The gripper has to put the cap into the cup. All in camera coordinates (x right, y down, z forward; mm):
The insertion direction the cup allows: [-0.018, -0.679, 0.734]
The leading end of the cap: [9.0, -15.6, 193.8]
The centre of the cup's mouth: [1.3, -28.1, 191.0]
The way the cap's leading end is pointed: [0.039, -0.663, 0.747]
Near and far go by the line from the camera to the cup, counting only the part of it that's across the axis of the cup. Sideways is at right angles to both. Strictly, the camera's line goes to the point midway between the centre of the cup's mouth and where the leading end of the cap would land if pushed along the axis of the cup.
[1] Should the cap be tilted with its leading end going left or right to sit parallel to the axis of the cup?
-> Left

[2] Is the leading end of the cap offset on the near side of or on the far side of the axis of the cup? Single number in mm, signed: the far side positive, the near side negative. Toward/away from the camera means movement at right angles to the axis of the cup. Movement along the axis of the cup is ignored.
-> 11.5

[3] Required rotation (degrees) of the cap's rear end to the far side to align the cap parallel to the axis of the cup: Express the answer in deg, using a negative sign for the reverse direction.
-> 1

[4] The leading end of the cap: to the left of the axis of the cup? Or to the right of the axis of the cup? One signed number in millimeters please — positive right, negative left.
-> 6.8
